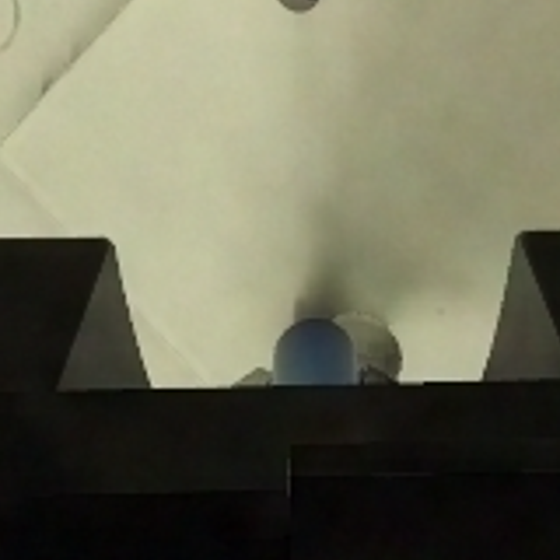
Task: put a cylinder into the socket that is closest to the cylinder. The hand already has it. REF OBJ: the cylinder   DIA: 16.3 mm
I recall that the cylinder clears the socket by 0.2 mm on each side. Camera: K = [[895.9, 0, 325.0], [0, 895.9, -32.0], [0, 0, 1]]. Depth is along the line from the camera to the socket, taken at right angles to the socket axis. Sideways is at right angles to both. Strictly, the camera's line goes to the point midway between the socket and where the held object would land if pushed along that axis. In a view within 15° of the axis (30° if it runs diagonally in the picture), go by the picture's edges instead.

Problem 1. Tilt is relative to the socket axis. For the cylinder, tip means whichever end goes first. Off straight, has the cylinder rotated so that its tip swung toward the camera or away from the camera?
Away from the camera

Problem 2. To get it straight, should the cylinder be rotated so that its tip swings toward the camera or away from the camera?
Toward the camera

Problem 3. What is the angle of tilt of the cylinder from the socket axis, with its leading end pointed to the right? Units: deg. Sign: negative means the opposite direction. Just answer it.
-11.3

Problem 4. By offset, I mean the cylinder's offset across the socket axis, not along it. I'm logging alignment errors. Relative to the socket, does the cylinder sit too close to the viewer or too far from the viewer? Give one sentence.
It sits too far from the viewer.

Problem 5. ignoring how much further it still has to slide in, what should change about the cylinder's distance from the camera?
make it closer
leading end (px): (314, 358)
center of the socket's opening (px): (359, 354)
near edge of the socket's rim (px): (374, 318)
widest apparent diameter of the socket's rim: 88 px
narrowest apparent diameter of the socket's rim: 76 px
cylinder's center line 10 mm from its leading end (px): (315, 382)
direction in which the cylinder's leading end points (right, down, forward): [-0.02, -0.01, 1.00]
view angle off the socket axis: 33.0°
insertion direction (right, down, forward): [0.24, -0.13, 0.96]
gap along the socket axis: 3.6 mm
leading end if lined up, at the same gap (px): (355, 364)
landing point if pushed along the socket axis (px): (319, 348)
